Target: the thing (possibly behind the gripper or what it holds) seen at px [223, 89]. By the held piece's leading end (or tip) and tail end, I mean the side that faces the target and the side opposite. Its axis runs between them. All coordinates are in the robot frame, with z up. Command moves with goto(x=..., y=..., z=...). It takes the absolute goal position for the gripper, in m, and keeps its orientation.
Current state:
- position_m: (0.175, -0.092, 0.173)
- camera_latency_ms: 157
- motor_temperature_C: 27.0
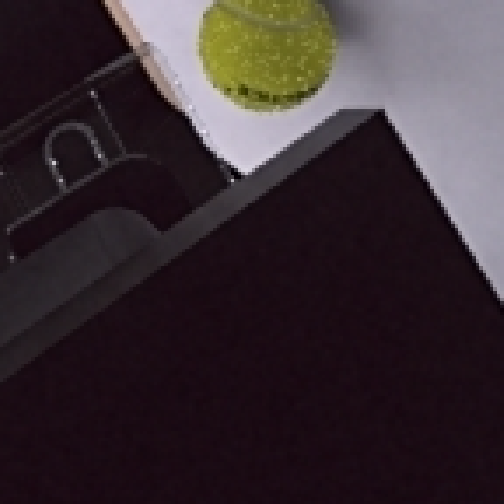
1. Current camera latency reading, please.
157 ms

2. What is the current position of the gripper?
(0.175, -0.092, 0.173)

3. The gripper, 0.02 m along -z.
goto(x=0.175, y=-0.092, z=0.153)
